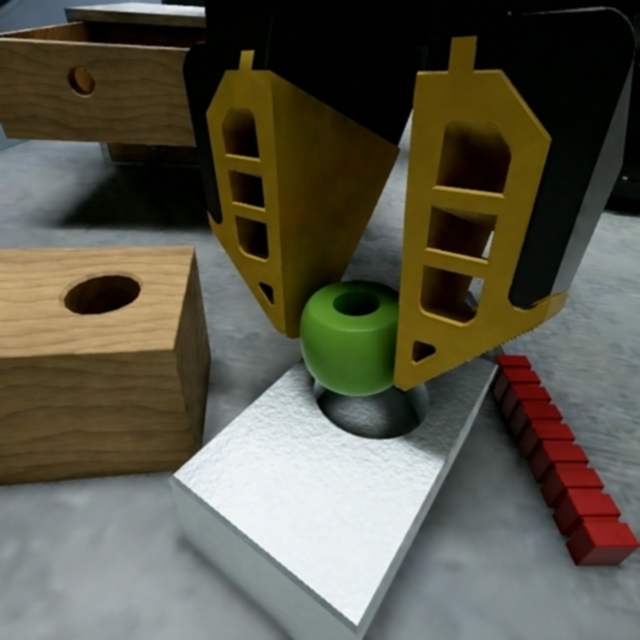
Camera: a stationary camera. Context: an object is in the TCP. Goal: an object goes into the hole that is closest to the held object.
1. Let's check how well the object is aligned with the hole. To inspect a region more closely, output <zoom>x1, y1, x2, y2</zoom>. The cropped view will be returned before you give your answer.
<zoom>210, 250, 500, 540</zoom>
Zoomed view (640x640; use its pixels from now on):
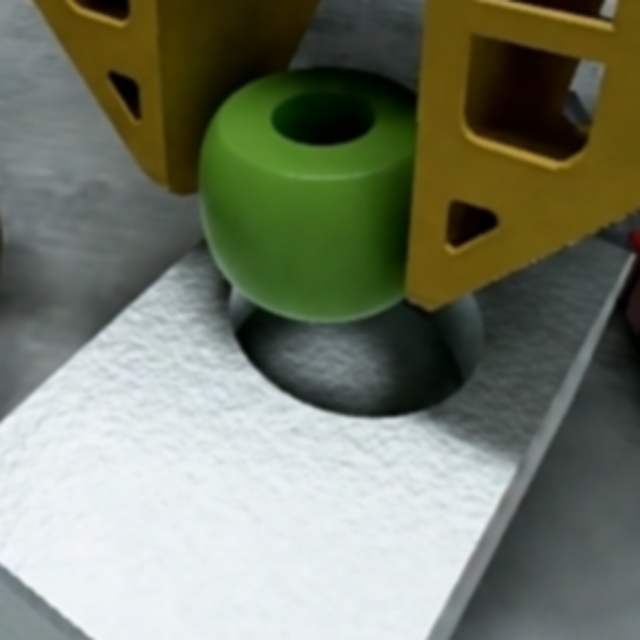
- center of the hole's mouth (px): (355, 311)
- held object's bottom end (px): (324, 254)
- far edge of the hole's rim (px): (368, 227)
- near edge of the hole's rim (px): (340, 415)
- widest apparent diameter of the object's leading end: 211 px
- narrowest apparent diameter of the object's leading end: 136 px
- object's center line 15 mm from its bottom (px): (323, 152)
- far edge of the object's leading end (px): (336, 193)
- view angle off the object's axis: 49.9°
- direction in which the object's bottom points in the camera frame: [0.06, 0.83, 0.56]
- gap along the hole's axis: 7 mm
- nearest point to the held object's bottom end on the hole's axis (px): (363, 272)
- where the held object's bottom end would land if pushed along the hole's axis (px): (318, 294)
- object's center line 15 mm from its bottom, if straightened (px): (338, 158)

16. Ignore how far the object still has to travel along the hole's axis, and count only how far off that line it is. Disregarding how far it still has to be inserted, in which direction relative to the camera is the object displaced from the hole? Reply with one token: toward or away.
away

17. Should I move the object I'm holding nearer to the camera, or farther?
I should move it nearer.

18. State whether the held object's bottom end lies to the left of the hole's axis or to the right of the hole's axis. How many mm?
left, 5 mm

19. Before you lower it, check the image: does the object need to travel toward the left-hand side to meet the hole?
No

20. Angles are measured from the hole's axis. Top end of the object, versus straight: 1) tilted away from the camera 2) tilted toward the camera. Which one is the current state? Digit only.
1

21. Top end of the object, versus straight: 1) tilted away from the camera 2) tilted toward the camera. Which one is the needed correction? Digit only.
2

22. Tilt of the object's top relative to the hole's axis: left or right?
left

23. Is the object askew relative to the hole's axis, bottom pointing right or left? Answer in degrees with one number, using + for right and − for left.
6.9
